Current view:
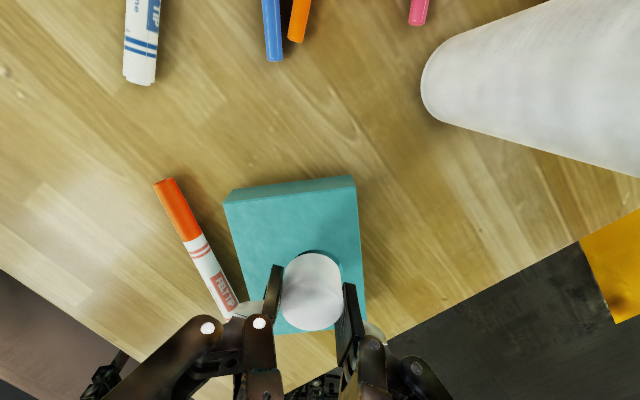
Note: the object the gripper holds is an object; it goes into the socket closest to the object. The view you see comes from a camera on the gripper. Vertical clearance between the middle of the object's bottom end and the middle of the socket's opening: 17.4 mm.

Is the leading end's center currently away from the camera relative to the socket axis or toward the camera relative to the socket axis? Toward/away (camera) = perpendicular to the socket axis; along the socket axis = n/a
Toward
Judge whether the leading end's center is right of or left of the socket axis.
Left
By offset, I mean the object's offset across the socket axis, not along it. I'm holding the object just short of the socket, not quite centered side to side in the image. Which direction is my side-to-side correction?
Rightward.
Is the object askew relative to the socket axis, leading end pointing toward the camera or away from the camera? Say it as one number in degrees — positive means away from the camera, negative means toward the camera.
0
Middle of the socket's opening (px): [315, 272]
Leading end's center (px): [312, 276]
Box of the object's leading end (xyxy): [284, 253, 340, 298]
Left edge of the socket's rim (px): [289, 272]
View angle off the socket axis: 37°
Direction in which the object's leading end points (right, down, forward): [-0.02, -0.39, 0.92]
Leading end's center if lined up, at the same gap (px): [315, 289]
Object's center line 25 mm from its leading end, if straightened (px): [311, 307]
